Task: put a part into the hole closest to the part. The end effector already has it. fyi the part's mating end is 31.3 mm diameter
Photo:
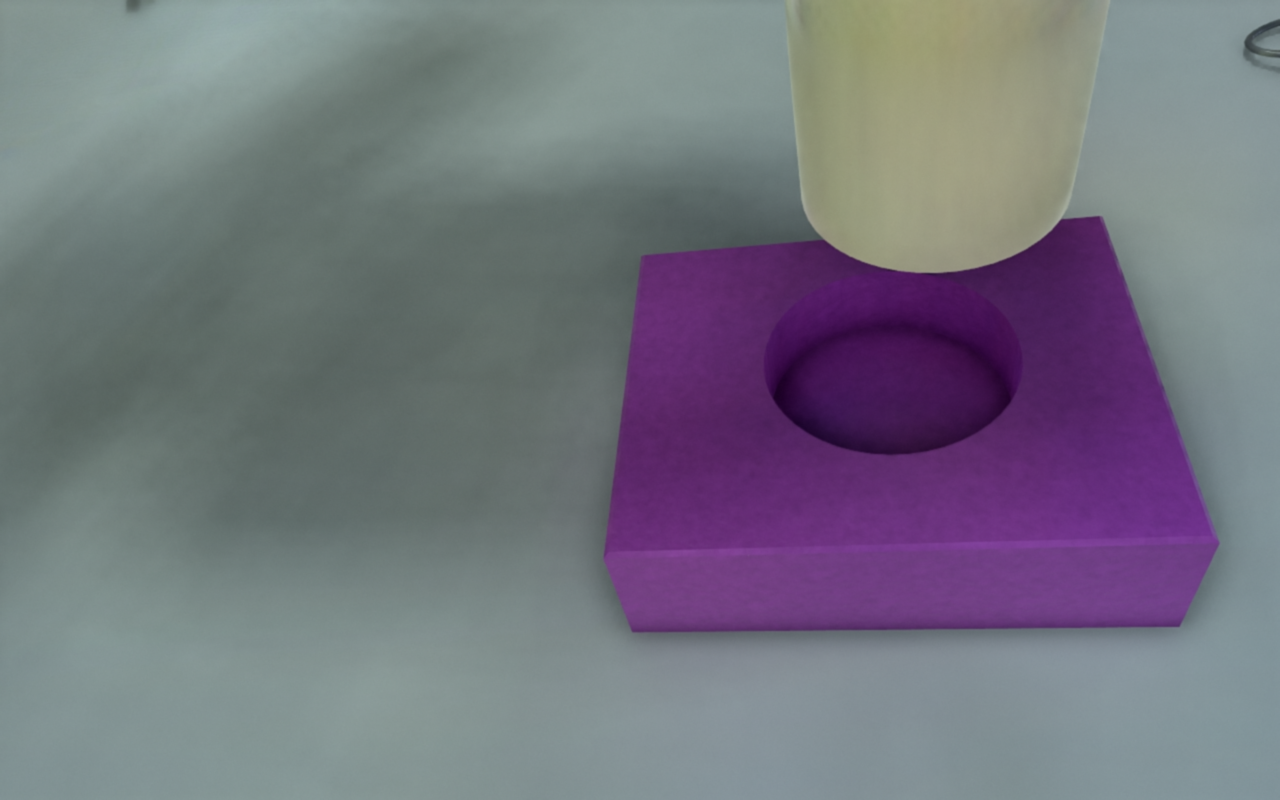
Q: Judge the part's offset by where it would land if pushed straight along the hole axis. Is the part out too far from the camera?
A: Yes
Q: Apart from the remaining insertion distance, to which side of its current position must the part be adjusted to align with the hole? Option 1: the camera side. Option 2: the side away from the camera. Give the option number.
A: 1
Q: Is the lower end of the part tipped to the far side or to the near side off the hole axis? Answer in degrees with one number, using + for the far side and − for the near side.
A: 0.4
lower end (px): (931, 201)
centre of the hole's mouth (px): (888, 355)
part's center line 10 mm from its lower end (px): (935, 131)
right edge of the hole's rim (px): (1022, 358)
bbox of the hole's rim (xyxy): [764, 271, 1022, 454]
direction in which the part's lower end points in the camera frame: [0.18, 0.65, 0.74]
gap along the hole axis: 24.4 mm
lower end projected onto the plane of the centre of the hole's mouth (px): (924, 341)
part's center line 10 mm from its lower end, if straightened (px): (934, 131)
